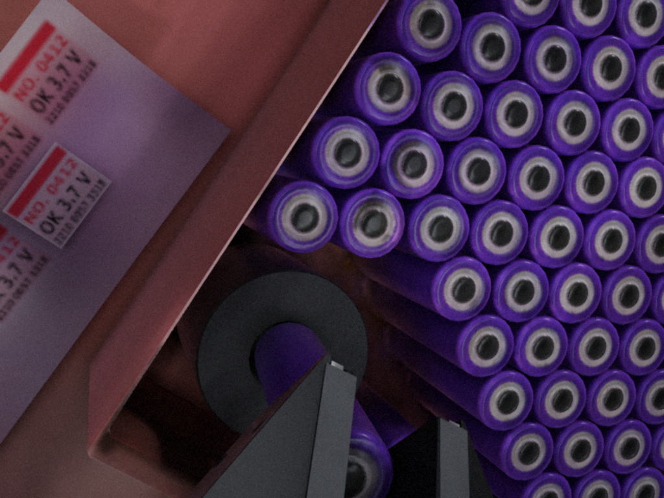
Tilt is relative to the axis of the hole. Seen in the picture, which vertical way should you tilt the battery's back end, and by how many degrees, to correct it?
Up, 2°
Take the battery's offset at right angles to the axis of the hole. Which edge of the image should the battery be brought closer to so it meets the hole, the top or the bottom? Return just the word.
bottom
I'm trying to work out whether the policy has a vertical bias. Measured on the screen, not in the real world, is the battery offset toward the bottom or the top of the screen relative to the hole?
Top
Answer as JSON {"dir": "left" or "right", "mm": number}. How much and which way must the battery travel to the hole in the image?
{"dir": "right", "mm": 1.1}
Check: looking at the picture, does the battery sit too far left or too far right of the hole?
Too far left
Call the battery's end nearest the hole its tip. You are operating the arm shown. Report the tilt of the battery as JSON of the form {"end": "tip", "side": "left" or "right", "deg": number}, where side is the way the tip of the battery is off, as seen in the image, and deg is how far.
{"end": "tip", "side": "right", "deg": 6}
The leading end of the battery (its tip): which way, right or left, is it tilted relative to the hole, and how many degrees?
Right, 6°
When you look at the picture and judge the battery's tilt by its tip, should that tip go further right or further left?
The tip should go further left.
